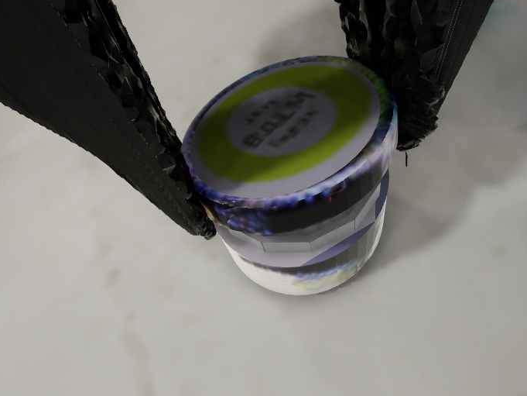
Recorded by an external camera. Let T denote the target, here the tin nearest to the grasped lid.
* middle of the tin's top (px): (290,167)
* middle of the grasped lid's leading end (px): (285,149)
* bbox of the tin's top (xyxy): [209, 102, 381, 242]
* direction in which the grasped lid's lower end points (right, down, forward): [0.37, 0.56, 0.74]
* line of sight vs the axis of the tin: 36°
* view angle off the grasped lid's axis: 49°
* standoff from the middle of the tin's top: 5.9 mm
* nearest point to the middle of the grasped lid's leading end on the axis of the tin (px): (286,150)
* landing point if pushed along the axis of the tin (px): (288,167)
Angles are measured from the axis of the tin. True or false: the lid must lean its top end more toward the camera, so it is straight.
True
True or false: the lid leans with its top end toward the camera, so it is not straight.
False
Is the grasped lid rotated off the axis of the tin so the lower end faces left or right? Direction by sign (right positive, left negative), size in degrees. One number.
2
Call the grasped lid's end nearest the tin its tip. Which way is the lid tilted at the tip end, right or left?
Right
